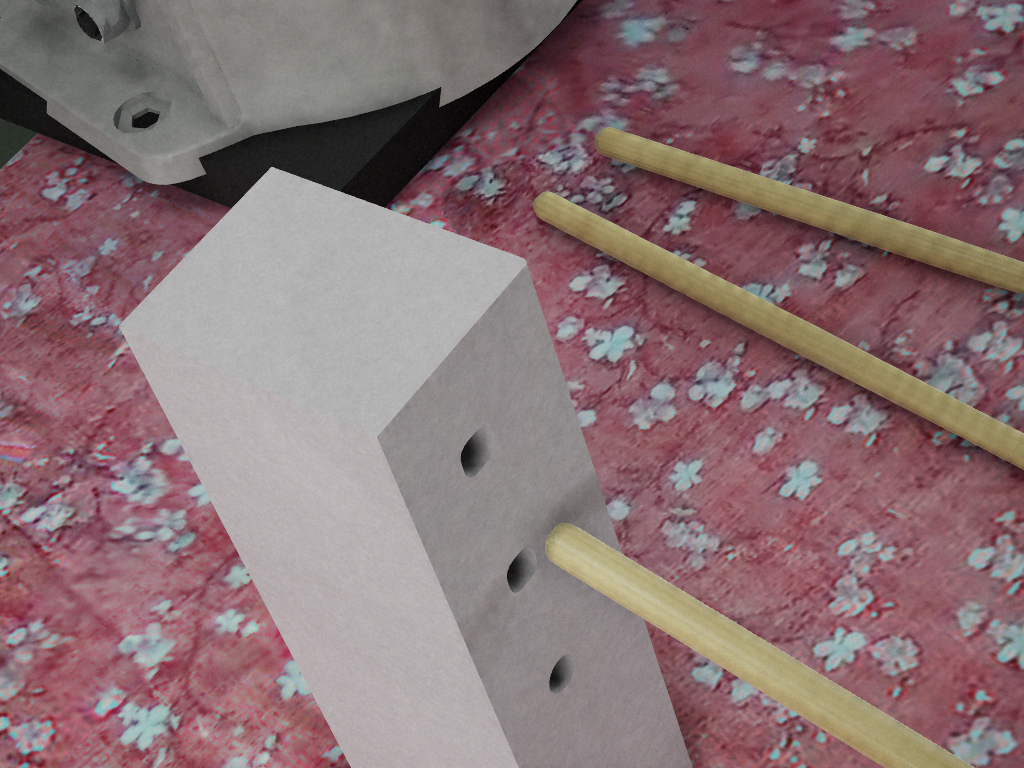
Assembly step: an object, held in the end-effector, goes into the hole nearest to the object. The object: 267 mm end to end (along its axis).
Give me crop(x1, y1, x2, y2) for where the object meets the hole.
crop(430, 370, 700, 640)
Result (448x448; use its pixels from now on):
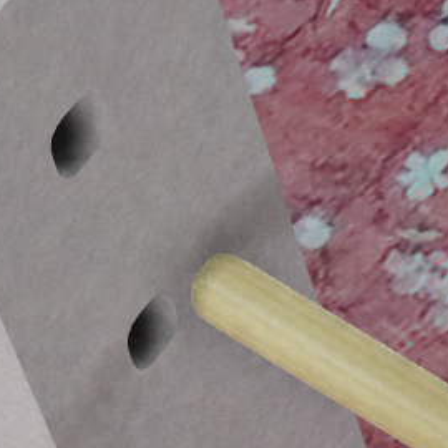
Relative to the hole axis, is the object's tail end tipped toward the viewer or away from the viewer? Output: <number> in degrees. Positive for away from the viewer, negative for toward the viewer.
14
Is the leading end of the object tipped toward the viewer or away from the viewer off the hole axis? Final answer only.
toward
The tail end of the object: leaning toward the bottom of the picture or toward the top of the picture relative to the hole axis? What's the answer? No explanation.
down
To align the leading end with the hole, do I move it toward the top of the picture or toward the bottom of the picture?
down
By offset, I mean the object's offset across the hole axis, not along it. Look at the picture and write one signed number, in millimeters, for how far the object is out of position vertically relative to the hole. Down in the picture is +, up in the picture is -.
-7 mm
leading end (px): x=199, y=275
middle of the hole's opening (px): x=152, y=330
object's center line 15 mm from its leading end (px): x=319, y=348
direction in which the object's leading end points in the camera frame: [-0.81, -0.48, 0.33]
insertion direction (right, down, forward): [-0.78, -0.31, 0.54]
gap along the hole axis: 3 mm
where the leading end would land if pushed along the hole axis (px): x=175, y=264
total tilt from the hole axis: 16 degrees
